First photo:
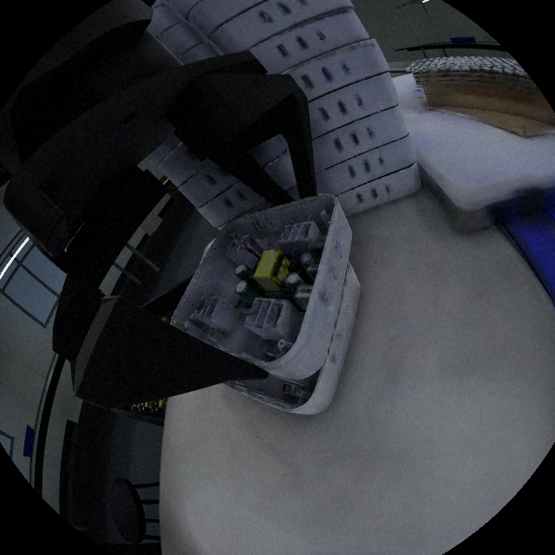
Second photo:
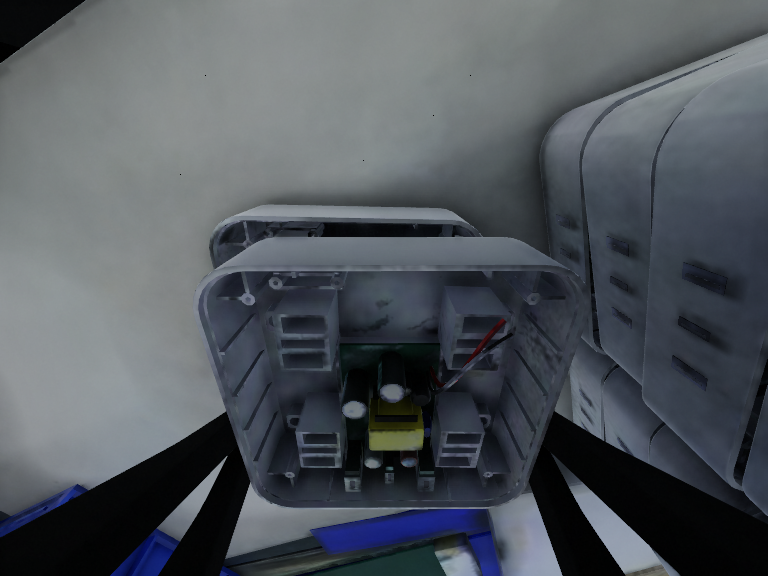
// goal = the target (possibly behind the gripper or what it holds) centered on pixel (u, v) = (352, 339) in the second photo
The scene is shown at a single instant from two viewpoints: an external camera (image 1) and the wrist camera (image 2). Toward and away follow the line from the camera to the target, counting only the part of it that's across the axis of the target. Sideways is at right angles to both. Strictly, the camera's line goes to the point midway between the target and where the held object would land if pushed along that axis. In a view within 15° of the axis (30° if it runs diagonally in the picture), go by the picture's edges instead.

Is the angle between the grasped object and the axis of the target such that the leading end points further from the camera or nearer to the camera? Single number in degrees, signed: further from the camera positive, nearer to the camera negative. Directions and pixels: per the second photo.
-0.1

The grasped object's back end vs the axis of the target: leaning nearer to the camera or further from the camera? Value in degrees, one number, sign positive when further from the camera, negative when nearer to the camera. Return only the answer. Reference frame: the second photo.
0.1

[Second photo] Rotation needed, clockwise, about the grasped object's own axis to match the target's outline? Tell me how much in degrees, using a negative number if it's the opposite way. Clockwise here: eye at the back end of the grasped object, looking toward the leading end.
1.3

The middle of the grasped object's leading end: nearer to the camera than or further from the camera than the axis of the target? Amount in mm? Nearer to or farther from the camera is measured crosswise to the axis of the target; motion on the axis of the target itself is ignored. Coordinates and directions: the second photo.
further, 2.5 mm

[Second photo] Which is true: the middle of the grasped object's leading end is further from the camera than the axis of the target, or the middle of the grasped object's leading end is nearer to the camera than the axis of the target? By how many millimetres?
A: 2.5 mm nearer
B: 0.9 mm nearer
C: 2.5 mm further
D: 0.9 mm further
C
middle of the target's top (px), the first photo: [264, 317]
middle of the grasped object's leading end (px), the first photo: [268, 289]
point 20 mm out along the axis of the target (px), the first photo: [243, 300]
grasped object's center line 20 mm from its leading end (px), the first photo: [247, 269]
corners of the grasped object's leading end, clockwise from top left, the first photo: [244, 241], [354, 221], [318, 385], [193, 347]
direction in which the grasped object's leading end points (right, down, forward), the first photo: [0.53, 0.56, 0.64]
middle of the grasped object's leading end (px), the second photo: [388, 361]
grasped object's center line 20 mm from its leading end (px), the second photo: [389, 406]
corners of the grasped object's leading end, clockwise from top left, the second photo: [231, 236], [547, 236], [494, 445], [282, 446]
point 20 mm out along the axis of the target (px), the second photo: [346, 376]
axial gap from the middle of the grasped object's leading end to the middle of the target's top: 9.0 mm
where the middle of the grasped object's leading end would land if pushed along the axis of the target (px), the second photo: [388, 346]
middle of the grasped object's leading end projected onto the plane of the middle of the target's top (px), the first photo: [276, 297]

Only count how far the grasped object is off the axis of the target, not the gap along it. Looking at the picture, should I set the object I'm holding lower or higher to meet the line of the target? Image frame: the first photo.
lower

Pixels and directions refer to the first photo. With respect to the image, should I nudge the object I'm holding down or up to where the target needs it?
down
